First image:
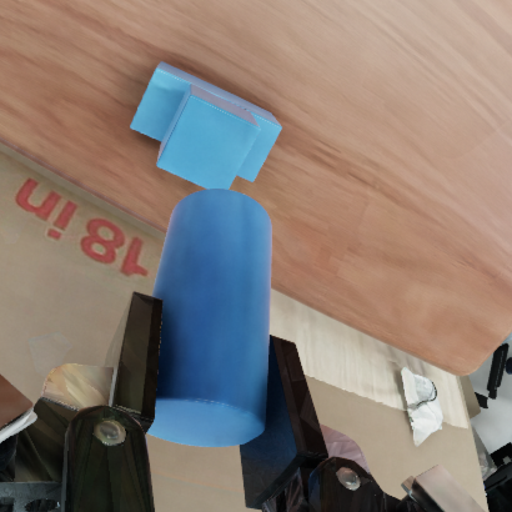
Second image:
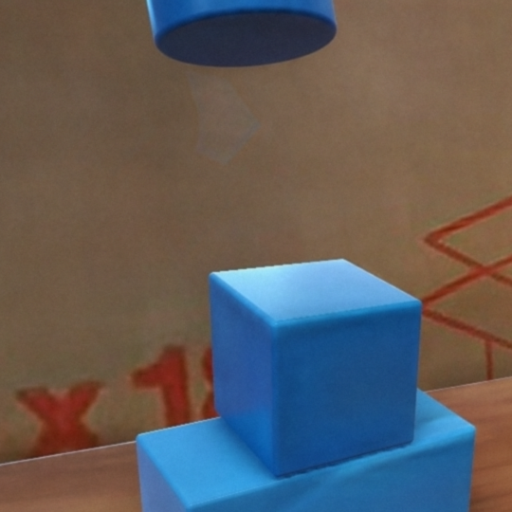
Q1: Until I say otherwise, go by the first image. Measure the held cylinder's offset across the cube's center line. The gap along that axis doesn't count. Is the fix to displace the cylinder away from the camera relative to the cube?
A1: No
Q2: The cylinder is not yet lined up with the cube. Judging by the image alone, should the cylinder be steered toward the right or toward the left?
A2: Toward the left
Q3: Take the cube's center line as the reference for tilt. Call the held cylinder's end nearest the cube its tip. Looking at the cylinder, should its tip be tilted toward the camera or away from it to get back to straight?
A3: away
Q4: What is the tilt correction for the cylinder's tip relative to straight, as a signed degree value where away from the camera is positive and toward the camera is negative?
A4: +18°
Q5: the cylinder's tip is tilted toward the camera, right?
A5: yes
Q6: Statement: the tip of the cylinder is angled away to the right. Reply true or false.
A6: true
